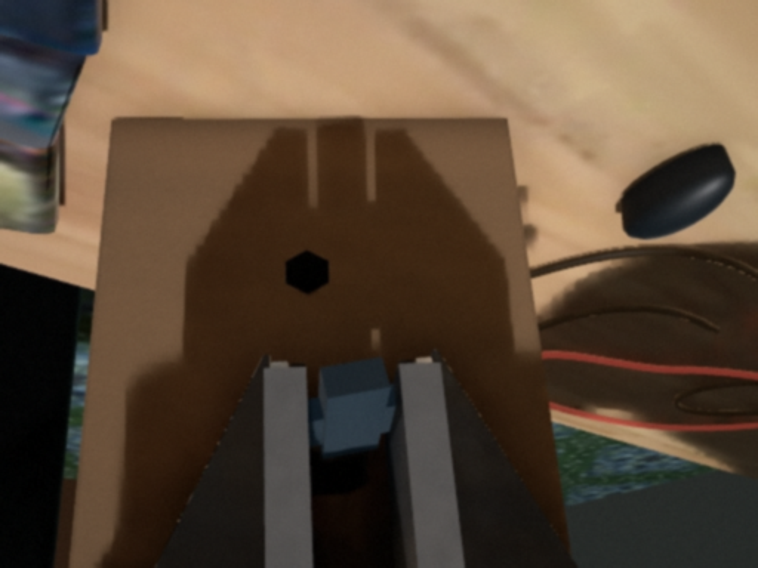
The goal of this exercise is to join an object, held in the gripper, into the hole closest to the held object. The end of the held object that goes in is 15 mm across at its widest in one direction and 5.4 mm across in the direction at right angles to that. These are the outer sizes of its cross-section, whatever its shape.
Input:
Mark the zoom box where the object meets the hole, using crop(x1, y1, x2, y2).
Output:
crop(190, 238, 520, 568)
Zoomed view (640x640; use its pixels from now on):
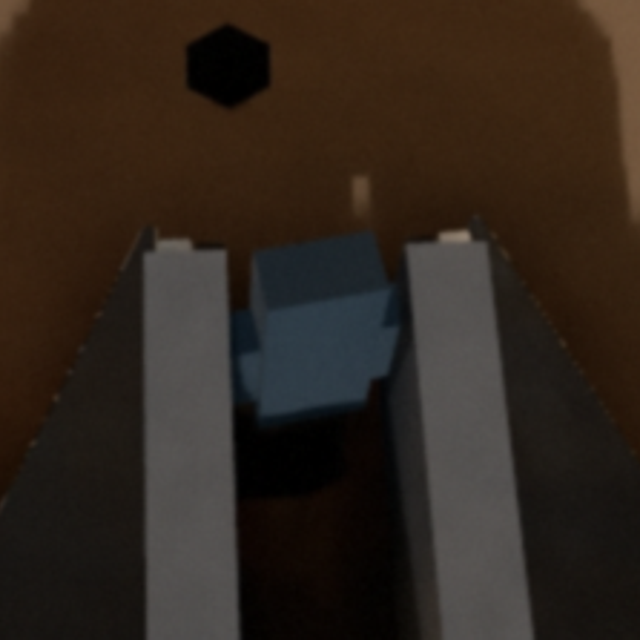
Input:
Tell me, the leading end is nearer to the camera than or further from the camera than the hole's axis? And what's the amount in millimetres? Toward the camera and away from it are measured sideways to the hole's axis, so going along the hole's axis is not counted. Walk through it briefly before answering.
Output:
Leading end at (305, 390), hole at (236, 445)
Gap along the axis ≈ 8.5 mm
Pushed straight in, it lands at (302, 417)
Its miss has a component of 31.2 px further from the camera
Scale that way ≈ 11.2 px/mm
Offset = 31.2 / 11.2 = 2.8 mm
So: 2.8 mm further
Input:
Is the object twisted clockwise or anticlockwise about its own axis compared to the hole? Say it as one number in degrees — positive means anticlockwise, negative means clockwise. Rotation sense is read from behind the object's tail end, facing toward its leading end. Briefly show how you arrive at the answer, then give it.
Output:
Across its leading end, its midline runs from (252, 400) to (357, 380)
Matched to the hole, that would run from (251, 391) to (358, 388)
So it's rolled about 10° anticlockwise
So: 10
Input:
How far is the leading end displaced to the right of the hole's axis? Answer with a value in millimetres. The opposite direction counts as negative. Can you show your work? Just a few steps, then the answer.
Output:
Leading end at (305, 390), hole at (236, 445)
Gap along the axis ≈ 8.5 mm
Pushed straight in, it lands at (302, 417)
Its miss has a component of 63.5 px to the right
Scale that way ≈ 11.38 px/mm
Offset = 63.5 / 11.38 = 5.6 mm
So: 5.6
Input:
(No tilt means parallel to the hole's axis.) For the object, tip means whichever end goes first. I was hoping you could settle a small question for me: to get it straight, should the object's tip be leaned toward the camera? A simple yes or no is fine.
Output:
No
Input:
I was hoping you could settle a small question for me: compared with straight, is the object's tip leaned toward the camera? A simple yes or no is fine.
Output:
Yes
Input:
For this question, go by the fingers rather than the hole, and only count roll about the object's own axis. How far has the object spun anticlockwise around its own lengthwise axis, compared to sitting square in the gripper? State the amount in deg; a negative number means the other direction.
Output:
9
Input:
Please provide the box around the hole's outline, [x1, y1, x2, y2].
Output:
[127, 390, 346, 501]
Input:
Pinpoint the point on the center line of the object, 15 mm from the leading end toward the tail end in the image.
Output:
(314, 315)
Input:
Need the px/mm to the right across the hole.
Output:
11.4
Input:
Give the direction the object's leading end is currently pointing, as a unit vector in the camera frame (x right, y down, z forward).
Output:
[-0.07, 0.53, 0.85]
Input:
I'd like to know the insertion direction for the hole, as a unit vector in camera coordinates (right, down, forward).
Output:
[-0.07, 0.44, 0.89]
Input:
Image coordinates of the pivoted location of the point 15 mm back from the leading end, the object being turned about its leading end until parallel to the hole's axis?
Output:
(312, 333)
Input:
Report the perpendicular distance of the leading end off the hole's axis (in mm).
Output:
6.2
